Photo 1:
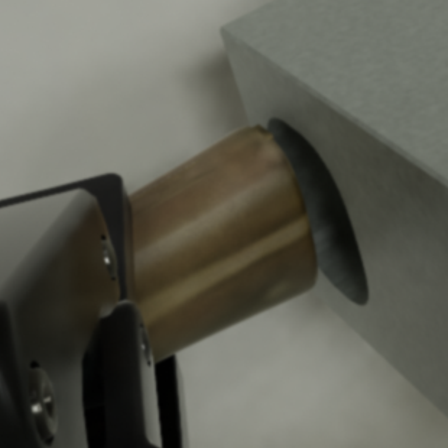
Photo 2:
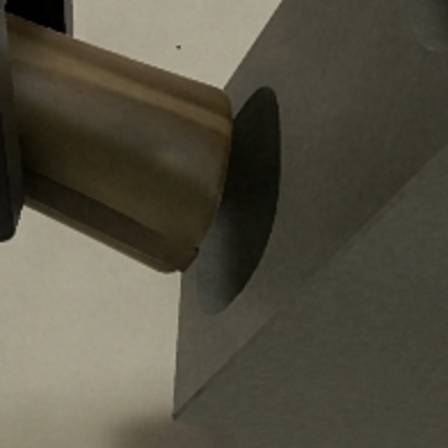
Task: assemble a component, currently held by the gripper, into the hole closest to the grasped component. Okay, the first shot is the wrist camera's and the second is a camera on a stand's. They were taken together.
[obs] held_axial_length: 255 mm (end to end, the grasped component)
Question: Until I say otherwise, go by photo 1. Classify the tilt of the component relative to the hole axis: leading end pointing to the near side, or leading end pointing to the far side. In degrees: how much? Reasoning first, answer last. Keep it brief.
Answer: If it were straight, the component would be seen about 74° from end-on
It's seen about 71° from end-on
Its tail end leans 74 - 71 = 3° to the near side, so its leading end points to the far side
Final answer: Far side, 3°

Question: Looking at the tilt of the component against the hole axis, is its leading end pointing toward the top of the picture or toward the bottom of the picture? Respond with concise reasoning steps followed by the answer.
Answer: Leading end at (285, 205)
20 mm back along its center line: (185, 257)
If it were straight, that would be at (186, 263)
The difference has a component of 5.7 px toward the top of the picture
At about 5.94 px/mm, that's 5.7 / 5.94 = 1.0 mm
Its tail end leans asin(1.0 / 20) = 3° that way, so its leading end points toward the bottom of the picture
Final answer: Down

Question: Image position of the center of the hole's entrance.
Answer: (317, 213)

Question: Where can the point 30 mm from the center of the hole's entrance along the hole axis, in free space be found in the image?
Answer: (168, 302)

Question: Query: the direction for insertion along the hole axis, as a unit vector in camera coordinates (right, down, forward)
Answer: [0.80, -0.43, 0.42]

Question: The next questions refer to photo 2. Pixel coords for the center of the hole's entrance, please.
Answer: (235, 199)

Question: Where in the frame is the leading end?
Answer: (204, 185)

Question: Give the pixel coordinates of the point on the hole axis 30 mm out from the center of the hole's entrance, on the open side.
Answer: (51, 136)

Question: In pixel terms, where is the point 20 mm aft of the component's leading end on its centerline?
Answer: (86, 136)

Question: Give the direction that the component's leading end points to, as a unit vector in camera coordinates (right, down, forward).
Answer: [0.92, 0.35, 0.18]

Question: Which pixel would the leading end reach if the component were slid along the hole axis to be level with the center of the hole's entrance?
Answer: (228, 193)

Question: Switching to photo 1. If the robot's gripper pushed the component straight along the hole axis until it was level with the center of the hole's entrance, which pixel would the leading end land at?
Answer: (305, 193)

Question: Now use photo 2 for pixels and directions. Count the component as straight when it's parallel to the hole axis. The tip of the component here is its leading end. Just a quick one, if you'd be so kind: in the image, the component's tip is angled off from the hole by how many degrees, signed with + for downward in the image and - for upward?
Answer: +4°

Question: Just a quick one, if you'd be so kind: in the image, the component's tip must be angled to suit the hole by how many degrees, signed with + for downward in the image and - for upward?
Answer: -4°

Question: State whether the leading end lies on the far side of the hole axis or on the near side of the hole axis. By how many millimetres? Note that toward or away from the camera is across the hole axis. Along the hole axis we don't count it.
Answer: Far side, 4.1 mm

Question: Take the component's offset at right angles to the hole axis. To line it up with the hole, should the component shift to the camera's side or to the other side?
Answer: the camera's side

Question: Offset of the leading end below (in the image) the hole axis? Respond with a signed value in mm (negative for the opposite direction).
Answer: -0.4
